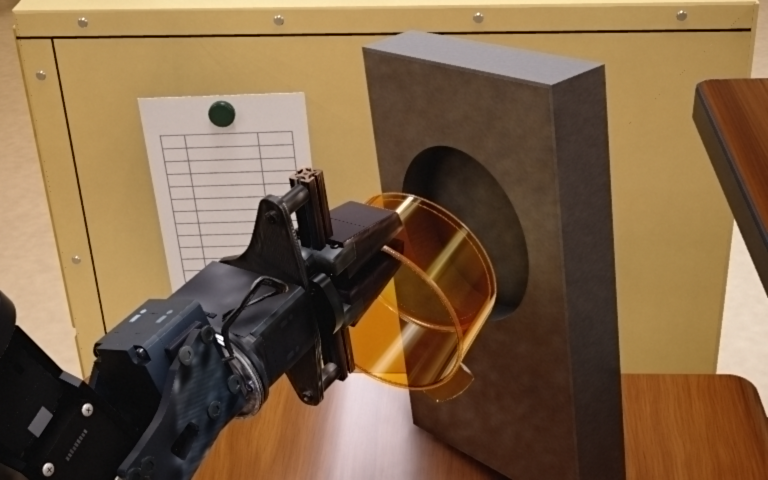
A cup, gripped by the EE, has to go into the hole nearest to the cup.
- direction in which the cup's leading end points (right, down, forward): [0.51, -0.57, 0.64]
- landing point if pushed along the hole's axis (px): x=455, y=246
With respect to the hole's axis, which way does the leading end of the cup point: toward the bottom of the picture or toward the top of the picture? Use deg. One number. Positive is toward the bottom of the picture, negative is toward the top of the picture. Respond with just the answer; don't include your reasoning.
-19
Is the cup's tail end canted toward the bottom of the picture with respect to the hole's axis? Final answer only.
yes
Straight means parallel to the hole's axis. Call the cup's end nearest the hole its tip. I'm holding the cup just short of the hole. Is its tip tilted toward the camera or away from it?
Away from the camera.
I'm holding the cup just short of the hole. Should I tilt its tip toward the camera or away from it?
Toward the camera.
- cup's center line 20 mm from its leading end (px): x=399, y=288
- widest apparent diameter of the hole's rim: 186 px
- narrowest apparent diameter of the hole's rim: 109 px
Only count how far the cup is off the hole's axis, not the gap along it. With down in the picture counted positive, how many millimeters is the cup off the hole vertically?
3.5 mm
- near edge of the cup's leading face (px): x=473, y=232
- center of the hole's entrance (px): x=461, y=234
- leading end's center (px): x=421, y=262
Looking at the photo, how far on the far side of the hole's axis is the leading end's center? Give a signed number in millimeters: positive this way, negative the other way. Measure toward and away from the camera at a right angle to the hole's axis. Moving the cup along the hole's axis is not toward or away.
8.9
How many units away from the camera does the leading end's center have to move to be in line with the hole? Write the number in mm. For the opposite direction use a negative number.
-8.9
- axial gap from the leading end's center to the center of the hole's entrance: 21.2 mm
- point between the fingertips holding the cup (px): x=383, y=224
